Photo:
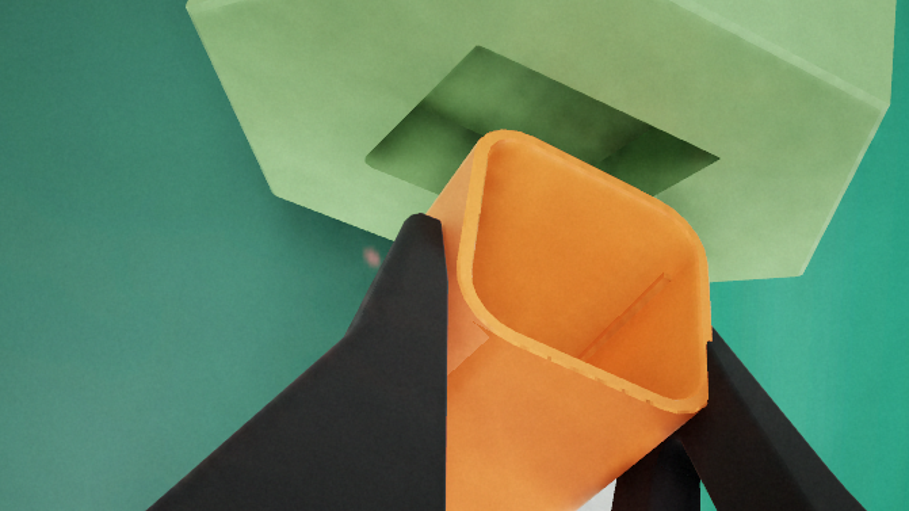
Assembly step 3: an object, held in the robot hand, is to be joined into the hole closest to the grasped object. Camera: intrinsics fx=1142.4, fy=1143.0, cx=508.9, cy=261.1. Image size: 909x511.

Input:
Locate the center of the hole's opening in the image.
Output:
[528, 160]

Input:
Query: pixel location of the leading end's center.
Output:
[525, 253]

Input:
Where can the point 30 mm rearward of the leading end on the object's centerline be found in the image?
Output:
[507, 441]

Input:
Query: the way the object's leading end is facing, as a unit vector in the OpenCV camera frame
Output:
[0.07, -0.70, 0.71]

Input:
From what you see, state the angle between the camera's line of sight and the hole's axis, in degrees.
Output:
61°

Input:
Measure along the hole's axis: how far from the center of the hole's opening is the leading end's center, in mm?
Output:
10.1 mm

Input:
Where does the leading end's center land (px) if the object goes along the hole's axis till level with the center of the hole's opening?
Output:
[538, 185]

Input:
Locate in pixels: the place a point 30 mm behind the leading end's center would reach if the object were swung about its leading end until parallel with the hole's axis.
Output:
[480, 479]

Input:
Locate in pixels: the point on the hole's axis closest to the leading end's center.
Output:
[514, 230]

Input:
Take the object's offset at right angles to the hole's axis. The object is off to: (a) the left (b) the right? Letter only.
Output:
b

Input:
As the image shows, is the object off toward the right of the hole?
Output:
Yes

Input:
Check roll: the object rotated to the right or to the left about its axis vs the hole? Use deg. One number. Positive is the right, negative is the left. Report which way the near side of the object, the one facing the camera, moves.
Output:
-1

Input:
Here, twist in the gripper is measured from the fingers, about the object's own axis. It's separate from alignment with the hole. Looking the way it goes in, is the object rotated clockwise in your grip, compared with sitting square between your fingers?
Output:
Yes

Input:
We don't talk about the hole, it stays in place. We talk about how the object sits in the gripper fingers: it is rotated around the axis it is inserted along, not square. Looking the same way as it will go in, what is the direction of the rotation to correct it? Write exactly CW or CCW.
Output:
CCW

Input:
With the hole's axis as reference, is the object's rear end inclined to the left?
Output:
no

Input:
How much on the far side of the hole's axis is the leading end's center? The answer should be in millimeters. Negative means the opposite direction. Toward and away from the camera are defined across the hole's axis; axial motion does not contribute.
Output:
6.3

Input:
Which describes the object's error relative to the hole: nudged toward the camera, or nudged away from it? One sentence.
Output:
It's nudged away from the camera.

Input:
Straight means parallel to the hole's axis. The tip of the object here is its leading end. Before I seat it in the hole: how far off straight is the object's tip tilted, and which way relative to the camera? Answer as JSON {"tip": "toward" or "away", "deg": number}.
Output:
{"tip": "away", "deg": 22}

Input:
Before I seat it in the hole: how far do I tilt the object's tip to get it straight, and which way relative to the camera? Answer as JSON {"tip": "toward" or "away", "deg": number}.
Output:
{"tip": "toward", "deg": 22}

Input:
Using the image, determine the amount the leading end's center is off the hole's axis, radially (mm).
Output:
6.6 mm
